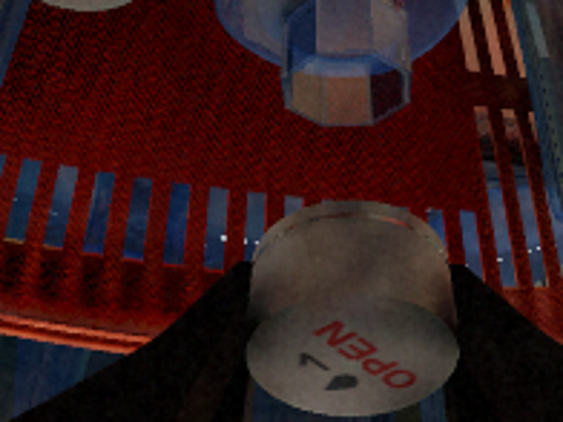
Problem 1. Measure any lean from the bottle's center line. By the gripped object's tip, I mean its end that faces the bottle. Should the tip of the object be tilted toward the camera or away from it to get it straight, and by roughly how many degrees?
Toward the camera, 22°
